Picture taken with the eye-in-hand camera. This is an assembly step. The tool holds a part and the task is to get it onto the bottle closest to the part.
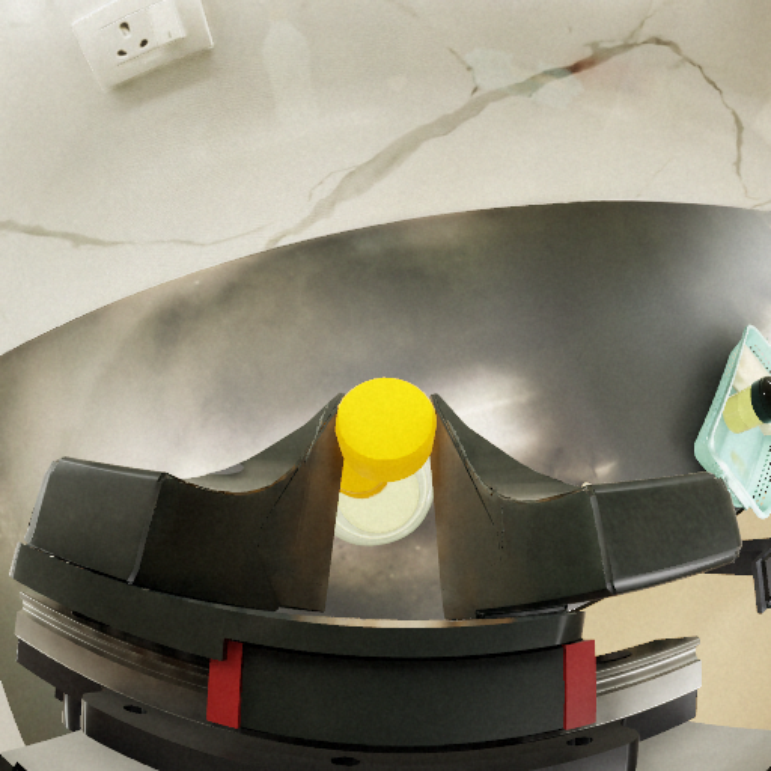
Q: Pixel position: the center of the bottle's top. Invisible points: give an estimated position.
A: [357, 461]
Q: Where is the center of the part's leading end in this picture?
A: [386, 439]
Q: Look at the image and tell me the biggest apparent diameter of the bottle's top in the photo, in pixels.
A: 63 px
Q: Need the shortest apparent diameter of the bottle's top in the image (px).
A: 61 px
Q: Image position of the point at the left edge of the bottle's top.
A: [326, 460]
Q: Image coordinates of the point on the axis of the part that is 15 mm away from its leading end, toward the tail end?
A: [385, 417]
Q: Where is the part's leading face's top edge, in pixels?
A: [386, 399]
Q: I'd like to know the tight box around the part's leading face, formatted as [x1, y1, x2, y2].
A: [339, 399, 432, 482]
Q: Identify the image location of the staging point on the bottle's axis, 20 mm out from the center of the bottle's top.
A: [352, 453]
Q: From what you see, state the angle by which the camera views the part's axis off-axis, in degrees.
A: 27 degrees
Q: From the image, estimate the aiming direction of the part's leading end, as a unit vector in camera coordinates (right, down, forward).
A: [0.02, 0.57, 0.82]
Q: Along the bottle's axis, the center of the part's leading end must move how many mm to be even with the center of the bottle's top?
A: Hard to tell when looking along the axis: about 20 to 37 mm. A look from the side would settle it.
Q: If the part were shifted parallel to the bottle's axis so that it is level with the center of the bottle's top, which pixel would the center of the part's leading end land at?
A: [387, 454]
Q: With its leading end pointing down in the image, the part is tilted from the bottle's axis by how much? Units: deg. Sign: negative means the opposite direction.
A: 14
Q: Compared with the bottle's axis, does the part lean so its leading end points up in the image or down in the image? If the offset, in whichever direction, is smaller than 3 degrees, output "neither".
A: down
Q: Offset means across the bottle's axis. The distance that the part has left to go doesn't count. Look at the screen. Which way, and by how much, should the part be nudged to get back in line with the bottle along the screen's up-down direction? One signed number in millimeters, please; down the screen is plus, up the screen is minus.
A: +3.2 mm
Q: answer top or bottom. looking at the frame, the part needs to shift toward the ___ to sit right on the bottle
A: bottom
